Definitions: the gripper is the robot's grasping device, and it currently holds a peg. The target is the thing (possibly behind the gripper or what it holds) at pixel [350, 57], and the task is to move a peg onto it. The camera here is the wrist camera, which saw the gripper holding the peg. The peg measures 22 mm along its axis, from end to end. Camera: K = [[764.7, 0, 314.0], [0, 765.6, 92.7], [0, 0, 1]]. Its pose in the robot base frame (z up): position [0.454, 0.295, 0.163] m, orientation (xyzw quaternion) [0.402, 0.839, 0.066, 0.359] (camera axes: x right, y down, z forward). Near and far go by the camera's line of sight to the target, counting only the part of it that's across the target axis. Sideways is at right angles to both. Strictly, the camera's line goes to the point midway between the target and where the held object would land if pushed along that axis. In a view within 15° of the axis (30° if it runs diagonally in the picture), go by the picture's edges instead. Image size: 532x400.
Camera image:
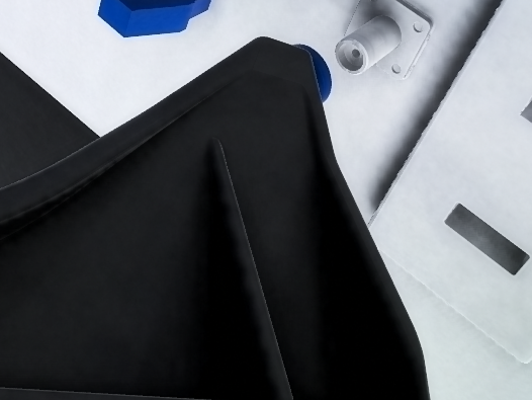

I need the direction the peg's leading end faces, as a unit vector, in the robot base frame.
[0.02, 0.06, -1.00]
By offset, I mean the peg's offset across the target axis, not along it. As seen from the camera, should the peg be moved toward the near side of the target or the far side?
near
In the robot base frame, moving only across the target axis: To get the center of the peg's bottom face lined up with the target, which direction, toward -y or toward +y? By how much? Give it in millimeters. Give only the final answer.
4.8 mm +y
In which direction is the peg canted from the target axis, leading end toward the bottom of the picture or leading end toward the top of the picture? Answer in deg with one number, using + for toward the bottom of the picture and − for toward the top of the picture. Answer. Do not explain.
+4
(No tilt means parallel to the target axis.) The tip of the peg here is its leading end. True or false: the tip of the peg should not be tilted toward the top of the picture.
False
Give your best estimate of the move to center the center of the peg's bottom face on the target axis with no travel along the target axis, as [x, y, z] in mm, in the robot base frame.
[-7.8, 4.8, 0.0]
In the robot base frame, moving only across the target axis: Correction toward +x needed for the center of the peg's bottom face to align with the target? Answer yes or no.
No
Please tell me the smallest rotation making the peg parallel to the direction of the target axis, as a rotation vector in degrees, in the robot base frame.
[-4, 1, 0]
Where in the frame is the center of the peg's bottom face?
(305, 74)
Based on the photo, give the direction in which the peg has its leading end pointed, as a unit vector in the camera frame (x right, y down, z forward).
[0.59, -0.34, 0.73]
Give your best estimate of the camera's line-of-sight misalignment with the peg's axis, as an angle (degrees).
43
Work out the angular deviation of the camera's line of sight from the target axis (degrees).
39
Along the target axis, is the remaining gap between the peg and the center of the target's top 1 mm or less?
No
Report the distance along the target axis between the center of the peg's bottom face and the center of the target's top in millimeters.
5.0 mm
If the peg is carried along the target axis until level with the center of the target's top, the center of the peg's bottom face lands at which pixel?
(318, 66)
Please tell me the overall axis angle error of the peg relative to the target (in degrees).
4
